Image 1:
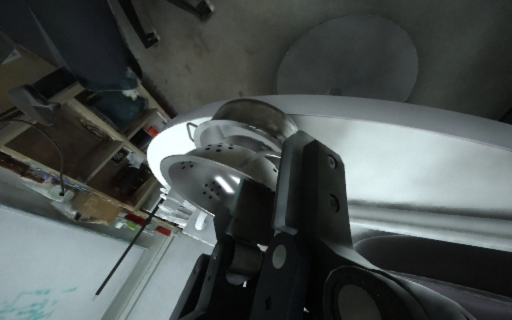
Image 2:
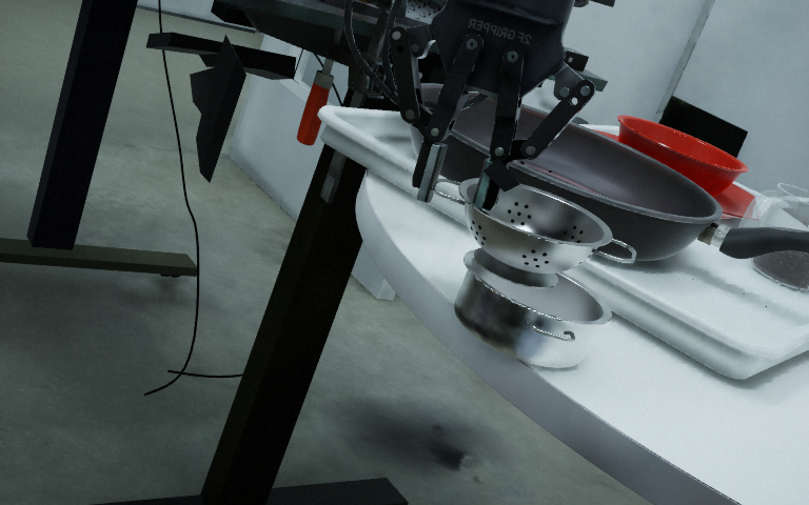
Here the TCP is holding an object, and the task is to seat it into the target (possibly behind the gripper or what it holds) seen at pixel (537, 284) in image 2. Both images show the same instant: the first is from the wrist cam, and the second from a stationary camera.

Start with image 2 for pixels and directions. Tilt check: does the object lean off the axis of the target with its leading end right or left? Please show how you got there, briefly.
Leading end at (515, 267)
30 mm back along its center line: (530, 225)
If it were straight, that would be at (533, 225)
The difference has a component of 2.5 px left
At about 1.6 px/mm, that's 2.5 / 1.6 = 1.6 mm
Its rear end leans asin(1.6 / 30) = 3° that way, so its leading end points right
Answer: right
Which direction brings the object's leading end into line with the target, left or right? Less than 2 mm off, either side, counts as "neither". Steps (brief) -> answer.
Leading end at (515, 267), target at (537, 284)
Gap along the axis ≈ 4.8 mm
Pushed straight in, it lands at (512, 274)
Its miss has a component of 27.2 px left
Scale that way ≈ 1.58 px/mm
Offset = 27.2 / 1.58 = 17.2 mm
Answer: right
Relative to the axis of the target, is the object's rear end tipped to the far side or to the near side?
near side
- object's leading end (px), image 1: (251, 161)
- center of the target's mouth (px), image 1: (244, 163)
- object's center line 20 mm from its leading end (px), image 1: (241, 181)
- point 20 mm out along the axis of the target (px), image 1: (235, 182)
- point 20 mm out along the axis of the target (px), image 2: (549, 257)
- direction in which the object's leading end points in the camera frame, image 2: [-0.28, 0.90, 0.35]
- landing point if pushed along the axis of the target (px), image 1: (253, 156)
